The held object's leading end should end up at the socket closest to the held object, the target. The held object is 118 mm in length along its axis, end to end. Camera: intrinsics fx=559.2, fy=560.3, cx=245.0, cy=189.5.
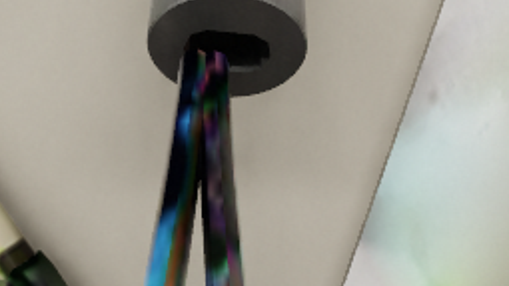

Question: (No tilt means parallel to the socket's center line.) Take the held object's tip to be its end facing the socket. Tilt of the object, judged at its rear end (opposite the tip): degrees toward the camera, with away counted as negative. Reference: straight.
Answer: -6°

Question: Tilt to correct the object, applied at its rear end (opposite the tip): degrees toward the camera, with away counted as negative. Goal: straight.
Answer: 6°

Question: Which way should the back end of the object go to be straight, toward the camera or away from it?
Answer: Toward the camera, by 6°.

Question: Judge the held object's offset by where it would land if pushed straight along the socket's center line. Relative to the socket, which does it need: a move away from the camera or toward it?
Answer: toward

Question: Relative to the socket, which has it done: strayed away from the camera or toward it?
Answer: away

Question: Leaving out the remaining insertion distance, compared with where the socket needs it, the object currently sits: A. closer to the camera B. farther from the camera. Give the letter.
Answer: B

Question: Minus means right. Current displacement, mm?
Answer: 5 mm
